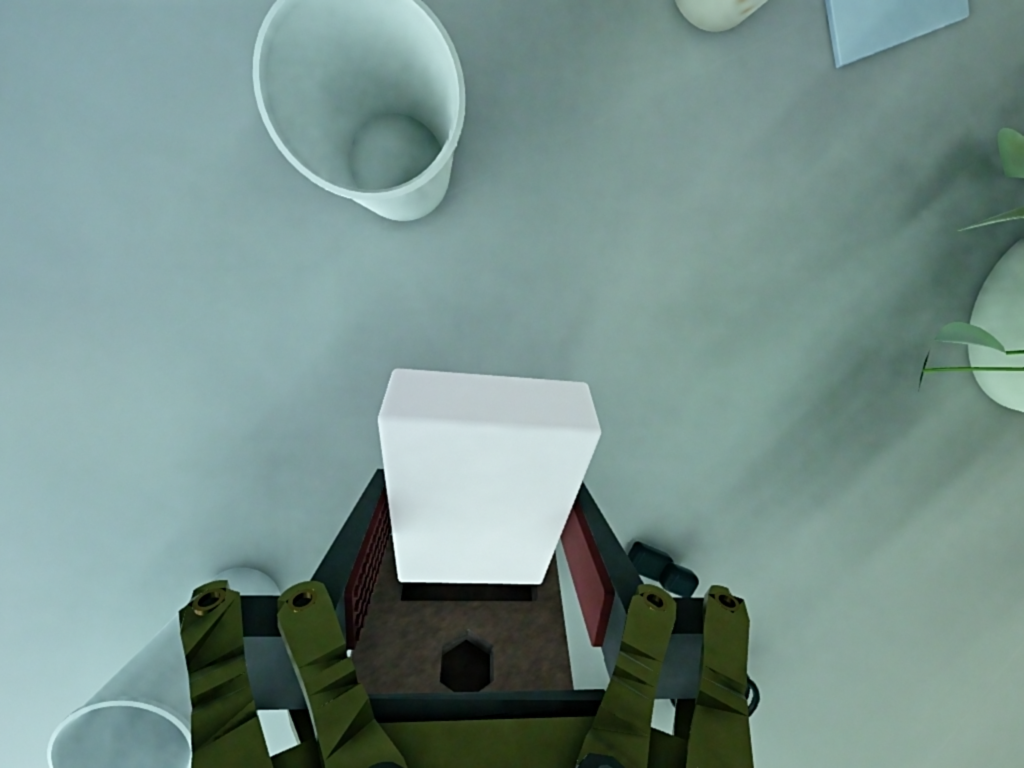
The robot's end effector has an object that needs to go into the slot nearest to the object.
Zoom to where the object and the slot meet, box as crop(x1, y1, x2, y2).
crop(310, 380, 610, 680)
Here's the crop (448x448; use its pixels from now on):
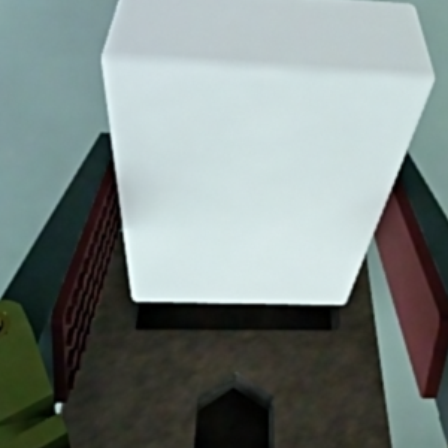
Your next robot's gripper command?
It's lined up and straight, so guide it straight in.
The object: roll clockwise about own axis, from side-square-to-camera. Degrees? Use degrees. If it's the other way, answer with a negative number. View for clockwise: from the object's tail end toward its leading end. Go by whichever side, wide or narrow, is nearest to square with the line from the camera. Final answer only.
-5.1
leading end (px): (242, 266)
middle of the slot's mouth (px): (239, 288)
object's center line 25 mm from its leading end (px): (247, 225)
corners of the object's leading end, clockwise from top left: (144, 227), (339, 233), (346, 306), (131, 303)
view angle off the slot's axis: 23.4°
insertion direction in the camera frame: [-0.14, 0.75, 0.65]
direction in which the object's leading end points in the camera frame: [-0.13, 0.76, 0.64]
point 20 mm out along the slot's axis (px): (244, 261)
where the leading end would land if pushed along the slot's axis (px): (239, 287)
